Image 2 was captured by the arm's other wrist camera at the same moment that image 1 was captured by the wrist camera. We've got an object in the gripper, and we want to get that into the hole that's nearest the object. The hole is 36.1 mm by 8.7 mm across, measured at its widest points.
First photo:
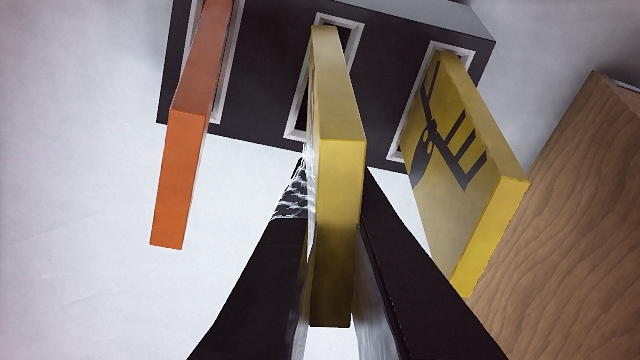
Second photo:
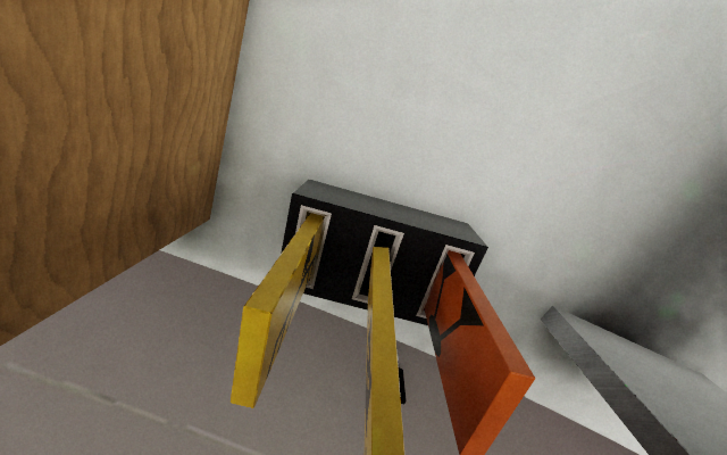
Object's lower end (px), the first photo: (320, 84)
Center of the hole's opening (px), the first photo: (321, 83)
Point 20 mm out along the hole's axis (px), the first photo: (325, 115)
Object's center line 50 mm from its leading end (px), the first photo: (326, 145)
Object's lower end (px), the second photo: (377, 276)
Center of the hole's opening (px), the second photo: (376, 267)
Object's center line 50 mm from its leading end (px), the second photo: (379, 381)
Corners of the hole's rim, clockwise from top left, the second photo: (376, 229), (398, 235), (376, 302), (356, 297)
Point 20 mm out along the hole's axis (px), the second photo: (376, 291)
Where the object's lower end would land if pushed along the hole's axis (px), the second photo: (377, 271)
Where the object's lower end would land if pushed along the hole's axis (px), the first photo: (319, 77)
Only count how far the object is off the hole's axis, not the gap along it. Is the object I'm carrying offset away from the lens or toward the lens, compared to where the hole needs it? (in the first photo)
It's offset toward the lens.
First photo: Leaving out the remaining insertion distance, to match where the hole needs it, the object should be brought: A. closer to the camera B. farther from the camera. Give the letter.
B
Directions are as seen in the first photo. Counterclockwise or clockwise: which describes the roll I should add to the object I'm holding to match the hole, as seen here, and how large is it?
Clockwise, 11°.
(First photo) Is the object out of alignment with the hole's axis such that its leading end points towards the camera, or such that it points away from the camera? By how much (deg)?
Away, 10°
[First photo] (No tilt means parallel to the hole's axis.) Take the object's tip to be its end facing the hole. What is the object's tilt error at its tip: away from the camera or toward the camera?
The tip is off by 10° away from the camera.
